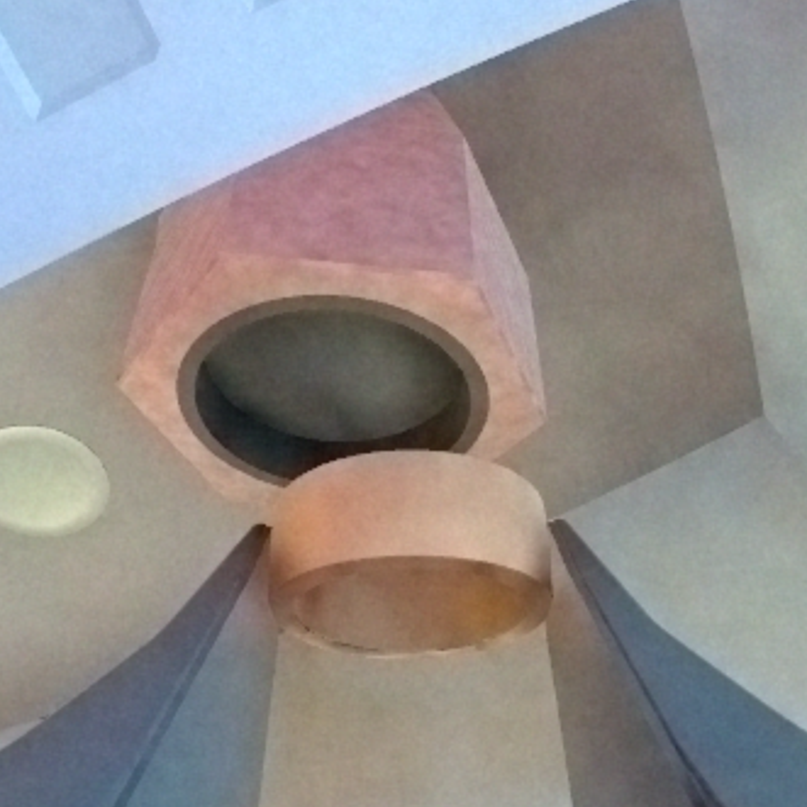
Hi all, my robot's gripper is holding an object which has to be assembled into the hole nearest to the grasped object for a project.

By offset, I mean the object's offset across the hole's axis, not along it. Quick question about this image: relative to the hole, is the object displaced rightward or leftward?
It's displaced rightward.
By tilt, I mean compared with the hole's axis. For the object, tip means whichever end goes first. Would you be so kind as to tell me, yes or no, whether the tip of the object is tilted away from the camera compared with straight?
No
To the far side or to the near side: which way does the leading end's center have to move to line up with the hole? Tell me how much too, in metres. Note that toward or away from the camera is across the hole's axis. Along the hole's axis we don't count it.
Near side, 0.0101 m
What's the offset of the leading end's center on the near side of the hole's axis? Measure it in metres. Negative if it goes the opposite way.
-0.0101
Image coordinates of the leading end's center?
[409, 518]
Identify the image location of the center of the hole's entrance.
[331, 408]
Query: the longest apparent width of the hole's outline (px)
276 px
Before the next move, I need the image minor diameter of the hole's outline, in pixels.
176 px
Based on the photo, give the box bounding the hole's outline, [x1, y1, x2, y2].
[194, 309, 470, 485]
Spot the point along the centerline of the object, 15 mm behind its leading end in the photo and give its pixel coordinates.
[410, 610]
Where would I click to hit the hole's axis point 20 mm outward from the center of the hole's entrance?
[324, 520]
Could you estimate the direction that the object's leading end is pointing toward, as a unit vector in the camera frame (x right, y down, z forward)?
[-0.02, -0.73, 0.68]
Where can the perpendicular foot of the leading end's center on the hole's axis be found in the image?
[327, 478]
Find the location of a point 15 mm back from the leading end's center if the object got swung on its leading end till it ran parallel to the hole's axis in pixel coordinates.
[410, 606]
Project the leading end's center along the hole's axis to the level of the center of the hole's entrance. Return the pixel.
[408, 450]
